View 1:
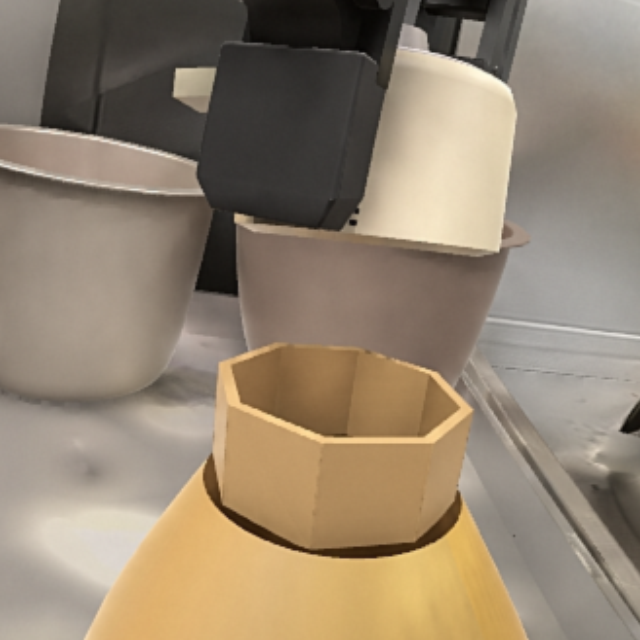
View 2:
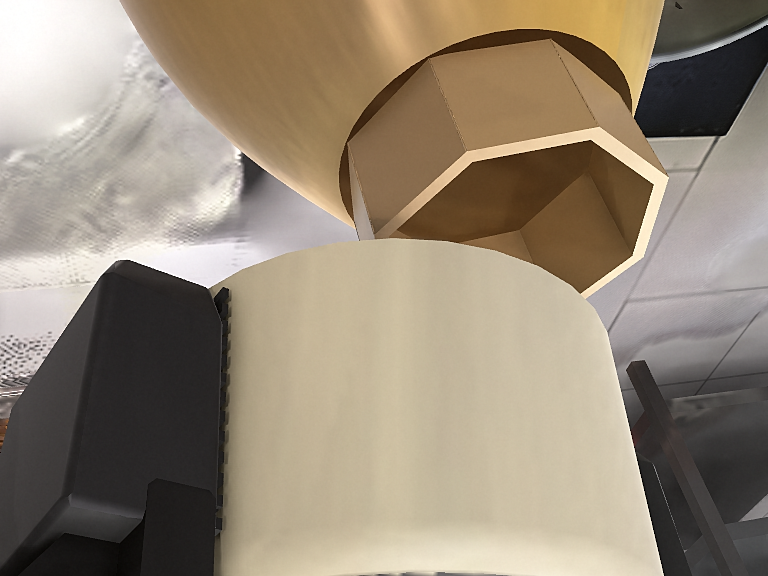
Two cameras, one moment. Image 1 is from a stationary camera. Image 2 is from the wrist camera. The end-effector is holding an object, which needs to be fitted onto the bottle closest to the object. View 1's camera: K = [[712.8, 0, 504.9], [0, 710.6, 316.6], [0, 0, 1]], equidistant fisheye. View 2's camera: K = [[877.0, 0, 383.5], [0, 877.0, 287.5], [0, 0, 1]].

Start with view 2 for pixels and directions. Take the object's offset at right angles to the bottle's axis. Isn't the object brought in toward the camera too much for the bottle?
Yes
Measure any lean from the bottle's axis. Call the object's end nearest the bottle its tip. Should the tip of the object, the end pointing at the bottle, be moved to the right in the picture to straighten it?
No
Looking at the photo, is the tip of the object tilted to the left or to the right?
To the right.
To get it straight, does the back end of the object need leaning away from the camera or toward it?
Away from the camera
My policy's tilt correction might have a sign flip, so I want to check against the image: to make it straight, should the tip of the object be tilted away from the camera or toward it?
The tip should be tilted toward the camera.
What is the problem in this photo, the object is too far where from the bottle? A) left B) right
A
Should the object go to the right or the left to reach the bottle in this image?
The right
